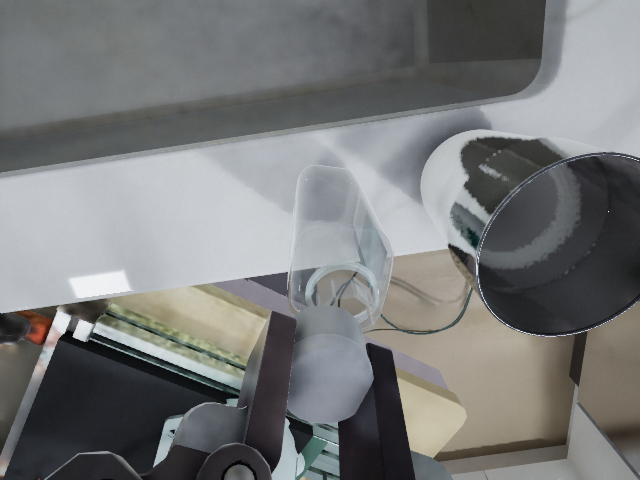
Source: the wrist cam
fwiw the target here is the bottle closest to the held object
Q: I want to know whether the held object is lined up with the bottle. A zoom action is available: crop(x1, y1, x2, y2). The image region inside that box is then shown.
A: crop(230, 270, 420, 460)
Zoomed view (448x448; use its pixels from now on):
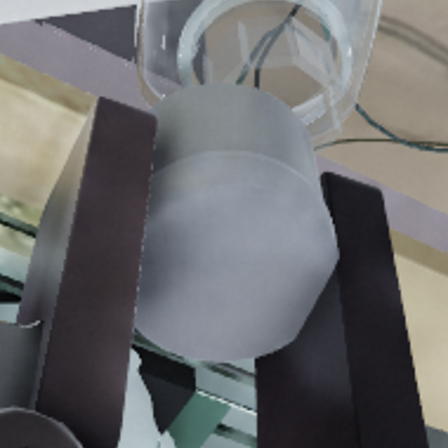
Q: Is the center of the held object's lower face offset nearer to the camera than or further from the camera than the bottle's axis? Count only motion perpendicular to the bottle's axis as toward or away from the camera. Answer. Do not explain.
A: further
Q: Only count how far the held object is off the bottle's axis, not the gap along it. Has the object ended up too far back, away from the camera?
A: Yes
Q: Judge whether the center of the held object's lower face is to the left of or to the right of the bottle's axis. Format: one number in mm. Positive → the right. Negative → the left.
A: -8
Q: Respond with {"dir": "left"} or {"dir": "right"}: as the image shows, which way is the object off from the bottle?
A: {"dir": "left"}
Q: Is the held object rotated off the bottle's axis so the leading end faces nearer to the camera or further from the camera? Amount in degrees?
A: further, 1.1°
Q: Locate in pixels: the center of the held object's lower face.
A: [218, 164]
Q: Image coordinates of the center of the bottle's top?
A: [275, 116]
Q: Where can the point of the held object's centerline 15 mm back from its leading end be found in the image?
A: [225, 251]
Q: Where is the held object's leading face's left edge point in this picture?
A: [122, 176]
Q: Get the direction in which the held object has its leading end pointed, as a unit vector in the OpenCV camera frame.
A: [-0.05, -0.38, 0.92]
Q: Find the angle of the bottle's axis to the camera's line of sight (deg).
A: 35.3°
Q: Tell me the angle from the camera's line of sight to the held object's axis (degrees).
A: 36.6°
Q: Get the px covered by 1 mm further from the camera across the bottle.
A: 6.7
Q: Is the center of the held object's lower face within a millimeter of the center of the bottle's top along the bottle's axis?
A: no
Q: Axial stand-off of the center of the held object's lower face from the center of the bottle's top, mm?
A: 6 mm
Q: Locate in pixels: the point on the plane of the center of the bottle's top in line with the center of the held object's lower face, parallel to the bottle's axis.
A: [215, 133]
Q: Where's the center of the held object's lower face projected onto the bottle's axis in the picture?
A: [280, 146]
